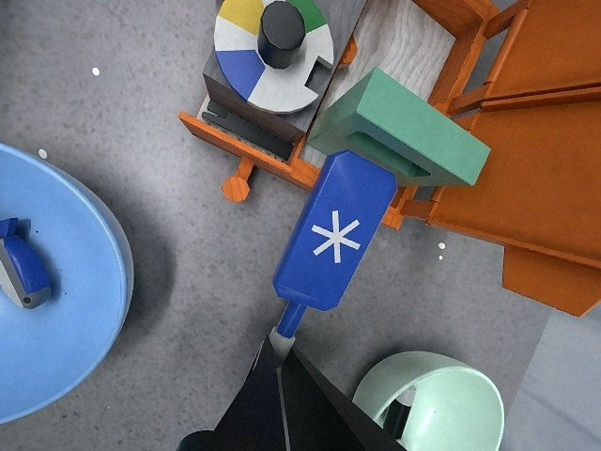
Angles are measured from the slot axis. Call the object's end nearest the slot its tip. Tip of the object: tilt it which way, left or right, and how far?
2° to the left
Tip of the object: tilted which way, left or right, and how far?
2° to the right
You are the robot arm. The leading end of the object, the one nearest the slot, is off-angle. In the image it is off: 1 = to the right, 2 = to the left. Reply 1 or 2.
1
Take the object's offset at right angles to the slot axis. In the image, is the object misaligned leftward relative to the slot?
Yes
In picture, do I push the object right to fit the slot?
Yes
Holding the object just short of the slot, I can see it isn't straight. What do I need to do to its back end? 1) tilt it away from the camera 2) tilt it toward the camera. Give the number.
2
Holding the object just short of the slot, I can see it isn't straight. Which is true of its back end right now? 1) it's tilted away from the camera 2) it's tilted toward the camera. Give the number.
1
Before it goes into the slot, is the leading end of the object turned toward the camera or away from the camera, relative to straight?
toward
